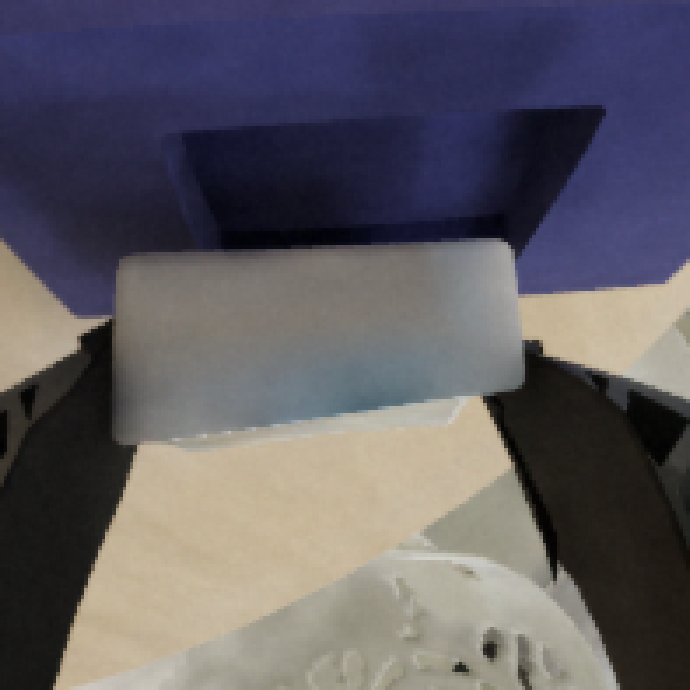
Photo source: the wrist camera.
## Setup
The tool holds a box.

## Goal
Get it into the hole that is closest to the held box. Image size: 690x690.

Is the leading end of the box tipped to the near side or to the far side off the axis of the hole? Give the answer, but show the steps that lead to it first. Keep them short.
If it were straight, the box would be seen about 74° from end-on
It's seen about 78° from end-on
Its back end leans 78 - 74 = 4° to the far side, so its leading end points to the near side
Final answer: Near side

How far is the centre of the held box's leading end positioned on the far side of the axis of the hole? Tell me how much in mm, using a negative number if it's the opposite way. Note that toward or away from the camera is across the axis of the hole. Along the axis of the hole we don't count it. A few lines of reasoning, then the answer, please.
Leading end at (316, 296), hole at (374, 218)
Gap along the axis ≈ 7.4 mm
Pushed straight in, it lands at (314, 251)
Its miss has a component of 29.6 px to the far side
Scale that way ≈ 2.22 px/mm
Offset = 29.6 / 2.22 = 13.3 mm
Final answer: 13.3

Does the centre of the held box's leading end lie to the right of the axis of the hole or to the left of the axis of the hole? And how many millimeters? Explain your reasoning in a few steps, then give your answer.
Leading end at (316, 296), hole at (374, 218)
Gap along the axis ≈ 7.4 mm
Pushed straight in, it lands at (314, 251)
Its miss has a component of 61.4 px left
Scale that way ≈ 6.63 px/mm
Offset = 61.4 / 6.63 = 9.3 mm
Final answer: Left, 9.3 mm

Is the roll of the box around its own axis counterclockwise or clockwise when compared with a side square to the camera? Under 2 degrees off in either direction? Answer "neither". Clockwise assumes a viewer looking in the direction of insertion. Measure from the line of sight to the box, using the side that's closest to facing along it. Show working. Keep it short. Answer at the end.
Across its leading end, its midline runs from (154, 300) to (480, 289)
Square to the camera, that would run from (153, 299) to (479, 289)
So it's rolled about 1° counterclockwise
Final answer: neither

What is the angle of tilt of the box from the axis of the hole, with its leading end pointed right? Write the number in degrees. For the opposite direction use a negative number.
1

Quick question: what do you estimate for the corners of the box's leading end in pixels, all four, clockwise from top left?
(108, 247), (513, 234), (457, 325), (185, 335)

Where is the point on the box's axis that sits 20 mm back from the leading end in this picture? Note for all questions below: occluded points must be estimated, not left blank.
(321, 424)

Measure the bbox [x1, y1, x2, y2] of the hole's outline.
[147, 104, 610, 291]

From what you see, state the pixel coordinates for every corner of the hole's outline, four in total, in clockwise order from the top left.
(147, 127), (610, 104), (519, 273), (215, 291)

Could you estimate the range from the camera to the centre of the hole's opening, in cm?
14.1 cm

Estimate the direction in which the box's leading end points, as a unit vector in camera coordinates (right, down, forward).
[-0.04, -0.92, 0.38]

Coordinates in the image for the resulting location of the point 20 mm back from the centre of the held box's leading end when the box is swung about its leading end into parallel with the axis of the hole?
(323, 423)
